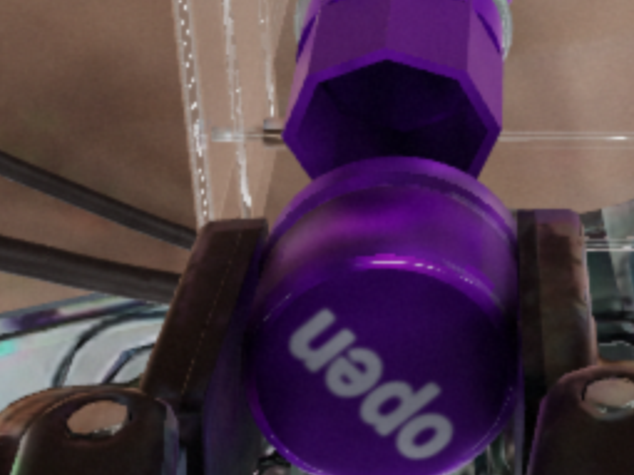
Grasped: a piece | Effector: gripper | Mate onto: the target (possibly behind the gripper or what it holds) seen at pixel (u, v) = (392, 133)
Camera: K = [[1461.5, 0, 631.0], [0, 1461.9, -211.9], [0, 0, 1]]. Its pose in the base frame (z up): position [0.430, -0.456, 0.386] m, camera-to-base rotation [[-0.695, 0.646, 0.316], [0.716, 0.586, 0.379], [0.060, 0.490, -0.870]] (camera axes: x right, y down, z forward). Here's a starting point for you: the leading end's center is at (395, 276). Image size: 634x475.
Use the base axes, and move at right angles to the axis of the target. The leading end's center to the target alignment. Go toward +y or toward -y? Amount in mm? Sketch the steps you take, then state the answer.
Move to the right ≈ -2.0 mm, along [-0.57, 0.82, 0.00]
Move away from the viewer ≈ -12.1 mm, along [0.82, 0.57, 0.00]
y: -2.0 × 0.82 + -12.1 × 0.57 = -8.5 mm
Final answer: 8.5 mm -y

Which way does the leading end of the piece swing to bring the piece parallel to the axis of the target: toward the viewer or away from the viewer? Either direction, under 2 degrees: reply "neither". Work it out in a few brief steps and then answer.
If it were straight, the piece would be seen about 48° from end-on
It's seen about 33° from end-on
Its rear end leans 48 - 33 = 15° toward the viewer, so its leading end points away from the viewer
Final answer: toward

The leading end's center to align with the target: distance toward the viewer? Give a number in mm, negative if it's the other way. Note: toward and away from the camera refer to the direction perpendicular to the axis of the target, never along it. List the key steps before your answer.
Leading end at (395, 276), target at (392, 133)
Gap along the axis ≈ 9.1 mm
Pushed straight on, it lands at (401, 214)
Its miss has a component of 79.8 px away from the viewer
Scale that way ≈ 6.6 px/mm
Offset = 79.8 / 6.6 = 12.1 mm
Final answer: 12.1

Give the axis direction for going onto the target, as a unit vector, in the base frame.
[0.00, 0.00, -1.00]

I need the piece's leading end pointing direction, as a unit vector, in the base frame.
[0.20, 0.16, -0.97]

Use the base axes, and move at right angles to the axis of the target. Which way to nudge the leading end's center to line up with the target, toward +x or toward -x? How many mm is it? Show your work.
Move to the right ≈ -2.0 mm, along [-0.57, 0.82, 0.00]
Move away from the viewer ≈ -12.1 mm, along [0.82, 0.57, 0.00]
x: -2.0 × -0.57 + -12.1 × 0.82 = -8.8 mm
Final answer: 8.8 mm -x

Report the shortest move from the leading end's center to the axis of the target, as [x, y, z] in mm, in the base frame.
[-8.8, -8.6, 0.0]

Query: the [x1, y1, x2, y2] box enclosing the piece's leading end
[259, 156, 528, 392]

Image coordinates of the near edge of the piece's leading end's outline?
(409, 156)

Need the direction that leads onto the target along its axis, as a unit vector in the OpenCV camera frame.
[-0.06, -0.49, 0.87]

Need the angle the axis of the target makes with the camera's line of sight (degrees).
43

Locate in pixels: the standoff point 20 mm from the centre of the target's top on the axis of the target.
(376, 274)

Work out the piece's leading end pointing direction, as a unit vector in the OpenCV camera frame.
[-0.08, -0.25, 0.96]
